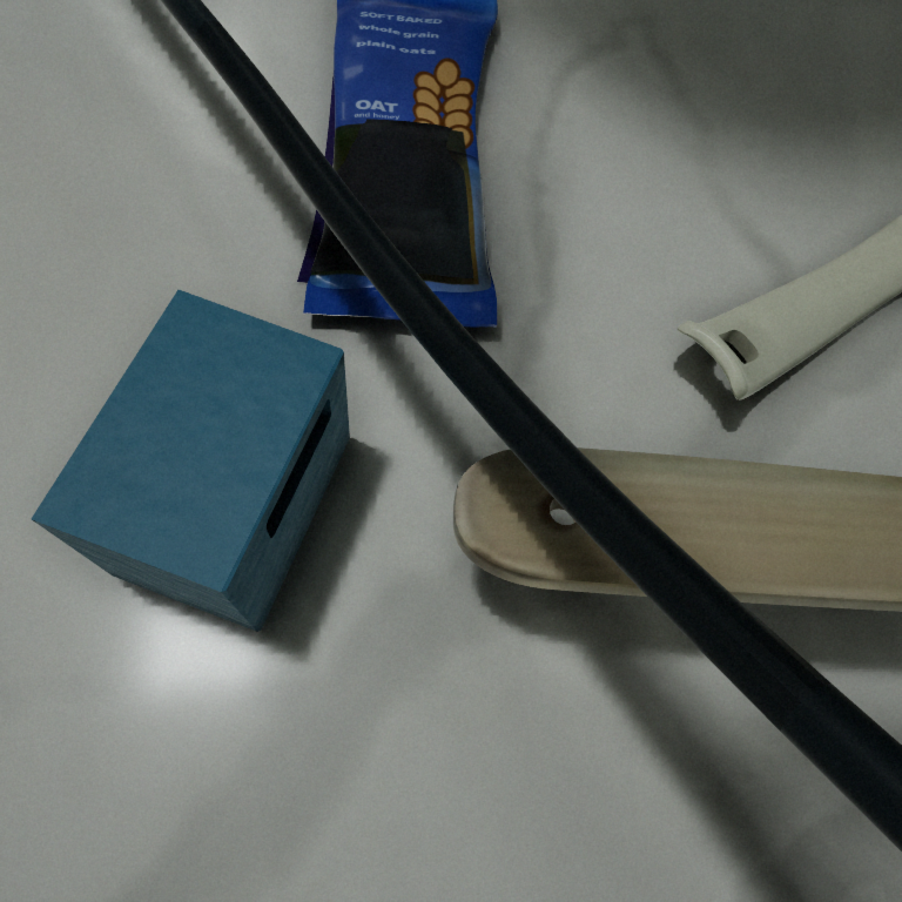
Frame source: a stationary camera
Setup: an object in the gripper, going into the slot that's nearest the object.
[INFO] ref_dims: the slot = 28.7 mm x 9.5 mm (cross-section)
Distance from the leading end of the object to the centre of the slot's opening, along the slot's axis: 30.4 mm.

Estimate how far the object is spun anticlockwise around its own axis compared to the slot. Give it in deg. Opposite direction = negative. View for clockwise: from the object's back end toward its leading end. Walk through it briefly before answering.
Across its leading end, its midline runs from (450, 538) to (456, 477)
Matched to the slot, that would run from (450, 538) to (456, 477)
So it's rolled about 0°
=> 0
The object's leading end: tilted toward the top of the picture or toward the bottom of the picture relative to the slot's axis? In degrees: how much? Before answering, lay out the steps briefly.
Leading end at (453, 507)
50 mm back along its center line: (711, 531)
If it were straight, that would be at (697, 598)
The difference has a component of 67.2 px toward the top of the picture
At about 5.19 px/mm, that's 67.2 / 5.19 = 12.9 mm
Its back end leans asin(12.9 / 50) = 15° that way, so its leading end points toward the bottom of the picture
=> Down, 15 degrees
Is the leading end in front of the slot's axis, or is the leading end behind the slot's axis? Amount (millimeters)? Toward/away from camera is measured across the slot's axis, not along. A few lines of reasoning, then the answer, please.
Leading end at (453, 507), slot at (300, 467)
Gap along the axis ≈ 30.4 mm
Pushed straight in, it lands at (308, 453)
Its miss has a component of 2.4 px away from the viewer
Scale that way ≈ 1.19 px/mm
Offset = 2.4 / 1.19 = 2.0 mm
=> Behind, 2.0 mm
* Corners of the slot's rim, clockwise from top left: (329, 395), (331, 416), (271, 540), (264, 526)
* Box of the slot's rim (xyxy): [264, 395, 331, 540]
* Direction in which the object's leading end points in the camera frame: [-1.00, -0.09, 0.03]
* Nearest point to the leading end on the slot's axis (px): (447, 522)
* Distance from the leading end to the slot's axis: 3.6 mm
